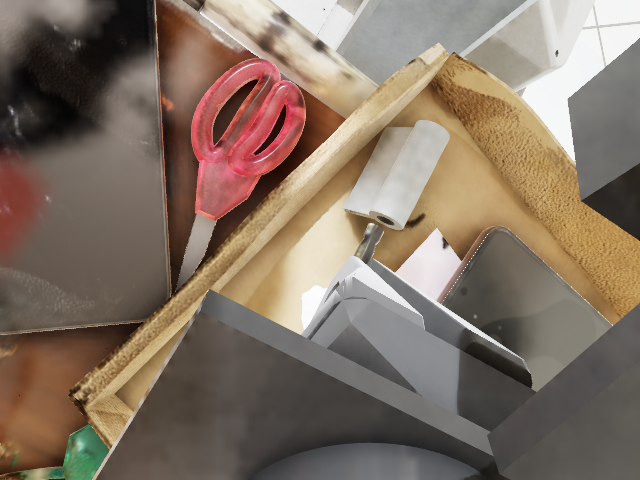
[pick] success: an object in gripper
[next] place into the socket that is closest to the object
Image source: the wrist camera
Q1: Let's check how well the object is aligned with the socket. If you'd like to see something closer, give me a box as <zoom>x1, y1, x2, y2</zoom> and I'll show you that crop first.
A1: <zoom>330, 190, 430, 290</zoom>
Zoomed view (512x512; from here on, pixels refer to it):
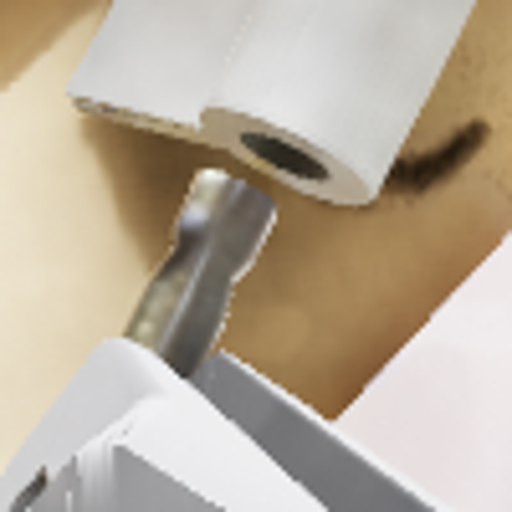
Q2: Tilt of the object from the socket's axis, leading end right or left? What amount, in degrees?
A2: Left, 1 degree
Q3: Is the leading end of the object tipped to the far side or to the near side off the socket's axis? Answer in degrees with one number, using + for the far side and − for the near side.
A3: +1
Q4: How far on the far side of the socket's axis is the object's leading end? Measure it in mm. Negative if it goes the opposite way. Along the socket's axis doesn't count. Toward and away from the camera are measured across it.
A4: -2.0
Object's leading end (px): (242, 184)
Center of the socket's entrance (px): (284, 157)
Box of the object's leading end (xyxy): [203, 162, 281, 205]
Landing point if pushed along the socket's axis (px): (265, 139)
